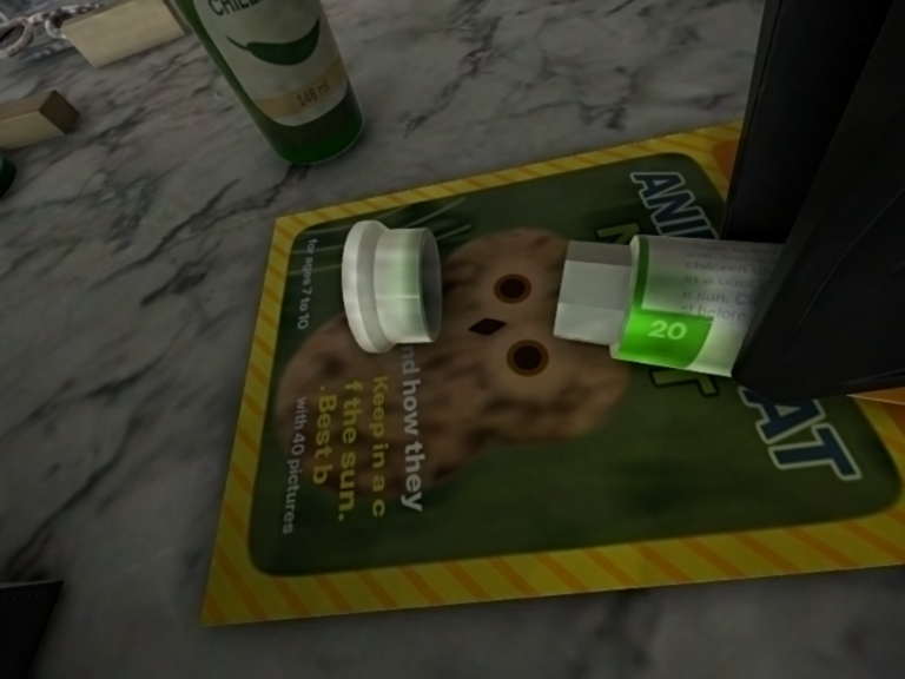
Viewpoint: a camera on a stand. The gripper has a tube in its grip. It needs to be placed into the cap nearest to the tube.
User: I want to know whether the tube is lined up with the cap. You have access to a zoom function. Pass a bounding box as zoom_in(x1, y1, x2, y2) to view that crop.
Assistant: zoom_in(320, 60, 840, 580)
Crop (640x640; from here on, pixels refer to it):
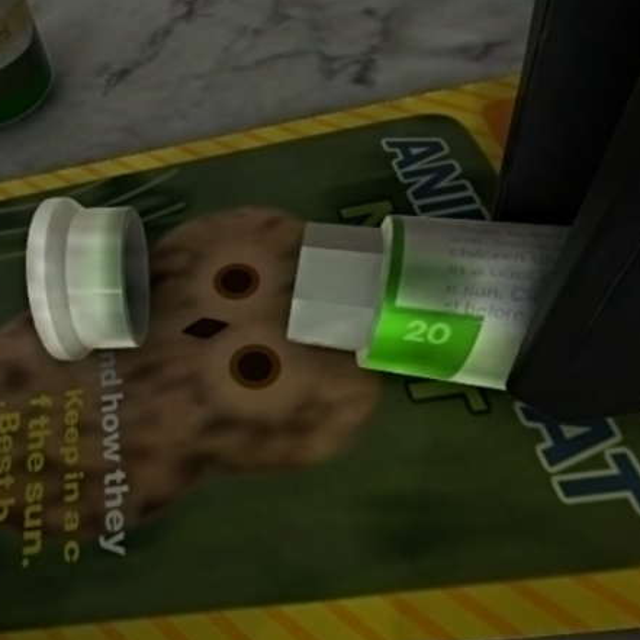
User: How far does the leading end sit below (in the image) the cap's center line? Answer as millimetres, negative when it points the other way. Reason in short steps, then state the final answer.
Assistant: Leading end at (296, 284), cap at (138, 278)
Gap along the axis ≈ 32.0 mm
Pushed straight in, it lands at (138, 289)
Its miss has a component of 11.4 px down in the image
Scale that way ≈ 4.81 px/mm
Offset = 11.4 / 4.81 = 2.4 mm
Final answer: 2.4
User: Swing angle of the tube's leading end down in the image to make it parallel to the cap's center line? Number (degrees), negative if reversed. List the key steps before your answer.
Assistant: Leading end at (296, 284)
30 mm back along its center line: (468, 304)
If it were straight, that would be at (459, 278)
The difference has a component of 24.7 px down in the image
At about 5.46 px/mm, that's 24.7 / 5.46 = 4.5 mm
Its tail end leans asin(4.5 / 30) = 9° that way, so its leading end points up in the image
Final answer: 9
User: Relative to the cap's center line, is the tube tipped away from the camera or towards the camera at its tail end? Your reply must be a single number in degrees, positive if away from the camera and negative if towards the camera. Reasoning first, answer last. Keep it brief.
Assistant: If it were straight, the tube would be seen about 99° from end-on
It's seen about 89° from end-on
Its tail end leans 99 - 89 = 10° towards the camera, so its leading end points away from the camera
Final answer: -10
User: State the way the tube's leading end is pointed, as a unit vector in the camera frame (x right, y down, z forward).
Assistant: [-0.94, -0.16, 0.29]
